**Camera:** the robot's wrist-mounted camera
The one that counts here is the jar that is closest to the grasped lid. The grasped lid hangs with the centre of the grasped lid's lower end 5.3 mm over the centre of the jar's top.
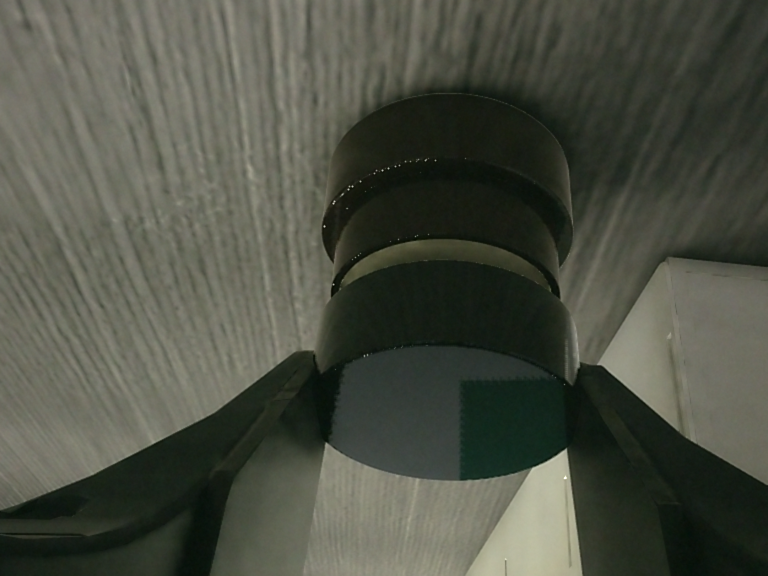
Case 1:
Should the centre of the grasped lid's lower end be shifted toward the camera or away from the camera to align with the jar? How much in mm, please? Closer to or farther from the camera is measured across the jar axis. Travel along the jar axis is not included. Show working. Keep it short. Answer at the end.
Leading end at (445, 342), jar at (444, 304)
Gap along the axis ≈ 5.3 mm
Pushed straight on, it lands at (446, 316)
Its miss has a component of 12.4 px away from the camera
Scale that way ≈ 3.06 px/mm
Offset = 12.4 / 3.06 = 4.1 mm
Final answer: toward, 4.1 mm
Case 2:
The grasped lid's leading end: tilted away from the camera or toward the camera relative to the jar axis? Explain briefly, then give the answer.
If it were straight, the grasped lid would be seen about 60° from end-on
It's seen about 55° from end-on
Its rear end leans 60 - 55 = 5° toward the camera, so its leading end points away from the camera
Final answer: away
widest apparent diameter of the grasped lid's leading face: 260 px
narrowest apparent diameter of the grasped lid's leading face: 147 px
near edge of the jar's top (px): (446, 233)
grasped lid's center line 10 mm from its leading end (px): (444, 391)
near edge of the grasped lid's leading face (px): (447, 259)
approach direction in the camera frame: [0.06, -0.83, 0.56]
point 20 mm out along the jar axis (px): (441, 408)
